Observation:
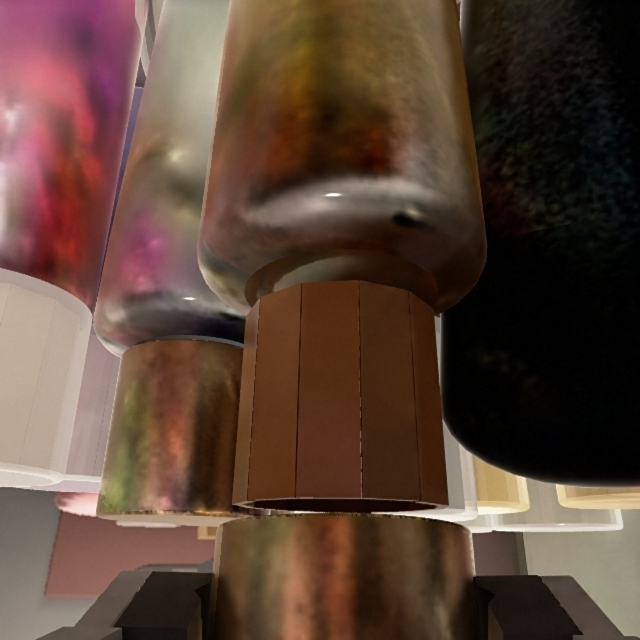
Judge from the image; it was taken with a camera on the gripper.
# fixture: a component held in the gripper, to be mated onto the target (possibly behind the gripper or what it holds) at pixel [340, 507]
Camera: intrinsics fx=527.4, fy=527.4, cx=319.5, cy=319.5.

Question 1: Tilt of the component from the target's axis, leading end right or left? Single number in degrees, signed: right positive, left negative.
0
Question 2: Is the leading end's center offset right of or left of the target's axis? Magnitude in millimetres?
0.3 mm right
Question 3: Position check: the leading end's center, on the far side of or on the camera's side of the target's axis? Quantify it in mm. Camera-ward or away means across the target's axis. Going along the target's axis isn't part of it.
Hard to tell from this view: probably between 7.0 mm to the camera's side and 3.0 mm to the far side. I'd look again from closer, or from another side.
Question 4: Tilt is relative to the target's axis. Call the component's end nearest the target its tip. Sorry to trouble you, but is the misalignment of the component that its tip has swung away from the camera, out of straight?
Yes
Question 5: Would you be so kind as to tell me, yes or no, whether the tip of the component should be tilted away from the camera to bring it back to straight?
No
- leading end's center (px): [342, 531]
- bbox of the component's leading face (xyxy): [216, 511, 470, 544]
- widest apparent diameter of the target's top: 214 px
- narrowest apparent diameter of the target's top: 15 px
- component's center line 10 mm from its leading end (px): [343, 602]
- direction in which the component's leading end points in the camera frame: [0.02, -0.88, 0.48]
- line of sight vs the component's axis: 83°
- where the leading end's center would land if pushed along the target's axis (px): [342, 508]
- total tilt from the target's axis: 5°
